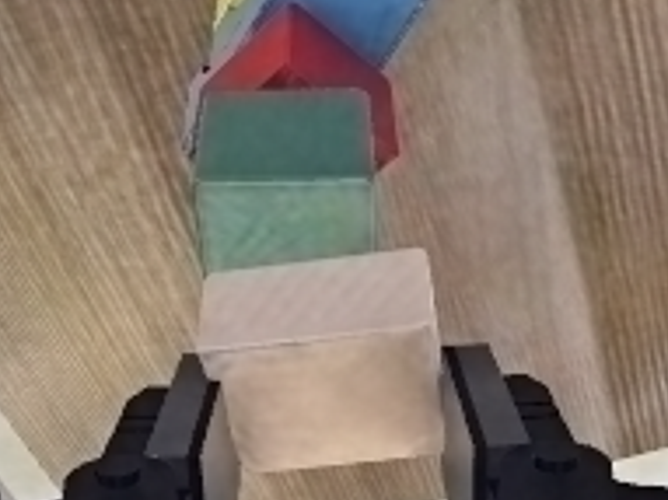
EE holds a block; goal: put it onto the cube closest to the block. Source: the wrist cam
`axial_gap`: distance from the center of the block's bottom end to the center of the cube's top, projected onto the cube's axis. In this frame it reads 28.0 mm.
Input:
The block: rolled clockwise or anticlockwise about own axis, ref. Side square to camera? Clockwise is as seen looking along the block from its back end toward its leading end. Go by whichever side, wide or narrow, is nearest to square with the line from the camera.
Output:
anticlockwise
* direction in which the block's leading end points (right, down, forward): [-0.06, -0.66, 0.75]
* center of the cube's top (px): (287, 250)
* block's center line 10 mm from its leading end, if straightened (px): (331, 375)
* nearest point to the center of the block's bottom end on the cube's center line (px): (286, 367)
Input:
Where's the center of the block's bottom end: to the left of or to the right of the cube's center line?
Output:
right
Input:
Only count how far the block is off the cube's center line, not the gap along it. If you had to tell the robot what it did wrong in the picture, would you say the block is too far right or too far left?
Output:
I'd say it's too far right.
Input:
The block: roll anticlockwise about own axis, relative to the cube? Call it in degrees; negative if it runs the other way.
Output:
7.9
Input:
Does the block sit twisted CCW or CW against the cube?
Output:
It sits twisted 7.9° CCW.
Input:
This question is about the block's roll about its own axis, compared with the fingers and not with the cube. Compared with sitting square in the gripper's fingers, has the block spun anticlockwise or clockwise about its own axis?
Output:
anticlockwise
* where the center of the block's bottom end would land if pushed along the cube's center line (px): (326, 211)
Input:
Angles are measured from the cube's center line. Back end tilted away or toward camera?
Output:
away
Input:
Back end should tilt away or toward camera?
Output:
toward
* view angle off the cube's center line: 38.7°
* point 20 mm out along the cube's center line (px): (286, 331)
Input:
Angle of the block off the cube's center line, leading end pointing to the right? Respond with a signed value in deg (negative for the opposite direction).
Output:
0.5
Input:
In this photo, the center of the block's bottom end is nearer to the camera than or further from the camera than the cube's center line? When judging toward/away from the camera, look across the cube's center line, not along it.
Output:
nearer
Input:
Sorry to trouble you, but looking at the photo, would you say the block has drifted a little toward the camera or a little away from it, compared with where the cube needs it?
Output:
toward
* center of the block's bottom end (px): (330, 326)
